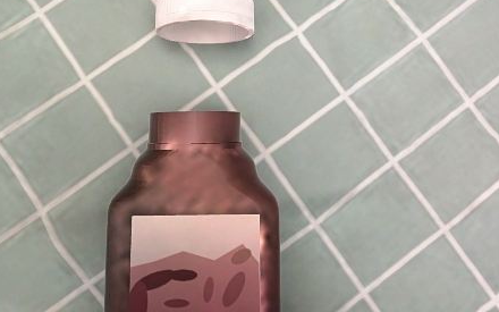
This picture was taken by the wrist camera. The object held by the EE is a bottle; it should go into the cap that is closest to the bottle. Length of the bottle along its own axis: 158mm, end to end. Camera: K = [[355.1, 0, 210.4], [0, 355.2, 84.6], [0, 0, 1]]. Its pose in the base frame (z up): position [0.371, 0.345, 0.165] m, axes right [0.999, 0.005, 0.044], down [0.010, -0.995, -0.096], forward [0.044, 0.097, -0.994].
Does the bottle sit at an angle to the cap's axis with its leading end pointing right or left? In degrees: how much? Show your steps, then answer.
Leading end at [195, 112]
50 mm back along its center line: [195, 243]
If it were straight, that would be at [193, 242]
The difference has a component of 1.6 px right
At about 2.6 px/mm, that's 1.6 / 2.6 = 0.6 mm
Its tail end leans asin(0.6 / 50) = 1° that way, so its leading end points left
=> 1 deg left
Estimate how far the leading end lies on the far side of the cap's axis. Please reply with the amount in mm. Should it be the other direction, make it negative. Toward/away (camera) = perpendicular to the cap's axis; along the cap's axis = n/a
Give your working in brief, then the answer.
Leading end at [195, 112], cap at [204, 33]
Gap along the axis ≈ 32.9 mm
Pushed straight in, it lands at [195, 32]
Its miss has a component of 1.4 px closer to the camera
Scale that way ≈ 0.59 px/mm
Offset = 1.4 / 0.59 = 2.4 mm
=> -2.4
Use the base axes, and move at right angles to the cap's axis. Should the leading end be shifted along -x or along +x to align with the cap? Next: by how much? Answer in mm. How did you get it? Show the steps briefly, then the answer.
Move right ≈ 3.7 mm, along [1.00, 0.00, 0.01]
Move farther from the camera ≈ 2.4 mm, along [0.01, 0.00, -1.00]
x: 3.7 × 1.0 + 2.4 × 0.01 = 3.7 mm
=> 3.7 mm +x
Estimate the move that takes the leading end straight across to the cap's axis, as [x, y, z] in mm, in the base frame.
[3.7, 0.0, -2.3]
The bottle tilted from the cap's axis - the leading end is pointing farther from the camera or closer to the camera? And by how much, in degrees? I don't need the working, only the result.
1 deg farther
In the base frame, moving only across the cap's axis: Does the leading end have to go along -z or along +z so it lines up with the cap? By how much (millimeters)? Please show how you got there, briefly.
Move right ≈ 3.7 mm, along [1.00, 0.00, 0.01]
Move farther from the camera ≈ 2.4 mm, along [0.01, 0.00, -1.00]
z: 3.7 × 0.01 + 2.4 × -1.0 = -2.4 mm
=> 2.4 mm -z
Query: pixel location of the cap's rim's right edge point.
[249, 34]
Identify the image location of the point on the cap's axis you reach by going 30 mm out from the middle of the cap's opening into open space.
[204, 105]
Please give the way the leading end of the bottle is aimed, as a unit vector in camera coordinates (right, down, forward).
[-0.01, -0.99, 0.12]
